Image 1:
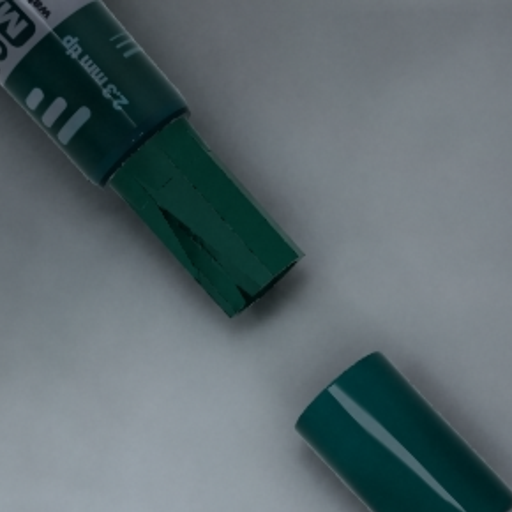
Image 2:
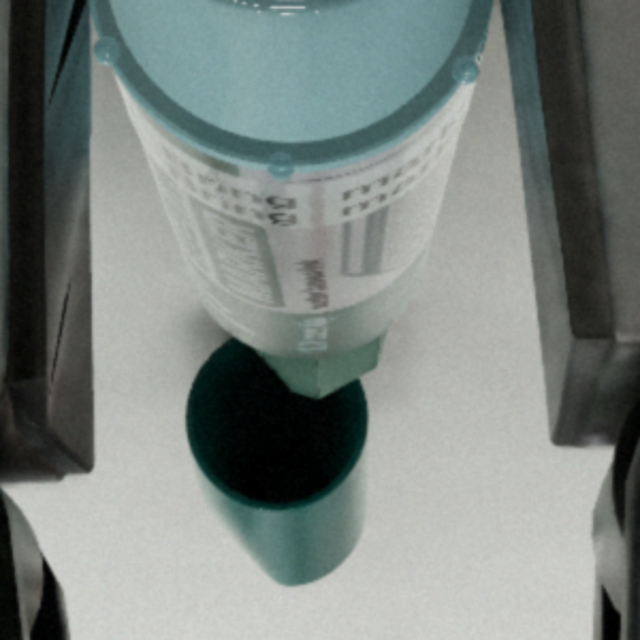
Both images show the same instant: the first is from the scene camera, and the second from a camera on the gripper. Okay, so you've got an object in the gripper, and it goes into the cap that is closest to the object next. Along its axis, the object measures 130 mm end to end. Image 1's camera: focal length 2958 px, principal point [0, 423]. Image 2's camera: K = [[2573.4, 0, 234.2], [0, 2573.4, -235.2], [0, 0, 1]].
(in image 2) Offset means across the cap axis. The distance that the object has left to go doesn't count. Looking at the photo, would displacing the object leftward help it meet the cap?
Yes

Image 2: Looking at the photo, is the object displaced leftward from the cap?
No
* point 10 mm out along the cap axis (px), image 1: [294, 343]
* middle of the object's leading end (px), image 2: [309, 311]
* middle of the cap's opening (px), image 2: [277, 416]

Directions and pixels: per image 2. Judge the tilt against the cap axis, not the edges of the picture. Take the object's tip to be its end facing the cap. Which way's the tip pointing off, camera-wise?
Away from the camera.

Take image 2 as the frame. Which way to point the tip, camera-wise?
Toward the camera.
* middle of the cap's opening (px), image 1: [338, 390]
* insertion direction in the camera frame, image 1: [0.65, 0.72, -0.25]
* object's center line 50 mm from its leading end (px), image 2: [302, 176]
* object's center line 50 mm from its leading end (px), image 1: [57, 50]

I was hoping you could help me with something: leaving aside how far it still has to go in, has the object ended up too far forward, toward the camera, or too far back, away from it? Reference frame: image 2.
back

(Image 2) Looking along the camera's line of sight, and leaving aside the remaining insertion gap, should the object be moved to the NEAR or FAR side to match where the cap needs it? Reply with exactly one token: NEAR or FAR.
NEAR
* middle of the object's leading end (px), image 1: [267, 286]
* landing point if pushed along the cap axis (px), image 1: [355, 380]
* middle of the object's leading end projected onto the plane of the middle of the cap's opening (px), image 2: [312, 383]
